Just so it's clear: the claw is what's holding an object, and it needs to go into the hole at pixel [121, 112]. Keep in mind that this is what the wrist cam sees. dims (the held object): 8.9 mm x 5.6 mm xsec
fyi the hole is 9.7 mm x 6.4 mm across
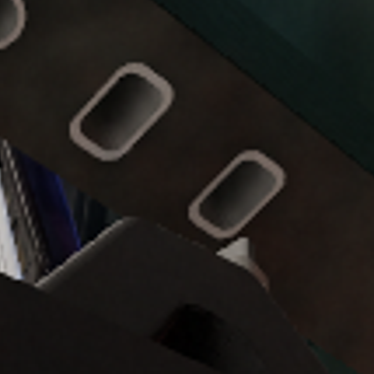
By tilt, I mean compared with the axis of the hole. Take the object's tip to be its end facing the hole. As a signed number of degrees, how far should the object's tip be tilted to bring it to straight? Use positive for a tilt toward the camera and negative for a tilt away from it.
+10°
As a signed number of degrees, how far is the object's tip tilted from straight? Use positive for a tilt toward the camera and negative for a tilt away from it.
-10°
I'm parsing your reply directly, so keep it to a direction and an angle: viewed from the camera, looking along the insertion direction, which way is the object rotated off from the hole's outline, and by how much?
clockwise 10°
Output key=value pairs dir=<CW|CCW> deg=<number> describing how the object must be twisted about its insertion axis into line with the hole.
dir=CCW deg=10
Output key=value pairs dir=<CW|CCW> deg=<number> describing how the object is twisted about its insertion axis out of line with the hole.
dir=CW deg=10
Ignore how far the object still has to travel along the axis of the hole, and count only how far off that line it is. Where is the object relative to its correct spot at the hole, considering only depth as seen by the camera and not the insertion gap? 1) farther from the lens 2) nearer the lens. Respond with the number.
1
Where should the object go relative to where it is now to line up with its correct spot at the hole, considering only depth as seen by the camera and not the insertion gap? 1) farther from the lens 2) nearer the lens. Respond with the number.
2
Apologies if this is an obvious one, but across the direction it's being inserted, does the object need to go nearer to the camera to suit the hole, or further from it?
nearer
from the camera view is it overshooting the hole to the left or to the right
to the right
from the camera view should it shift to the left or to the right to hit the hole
to the left
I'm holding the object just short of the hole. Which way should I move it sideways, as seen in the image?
Left.
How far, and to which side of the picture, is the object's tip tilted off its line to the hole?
14° to the right
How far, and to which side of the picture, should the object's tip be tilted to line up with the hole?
14° to the left
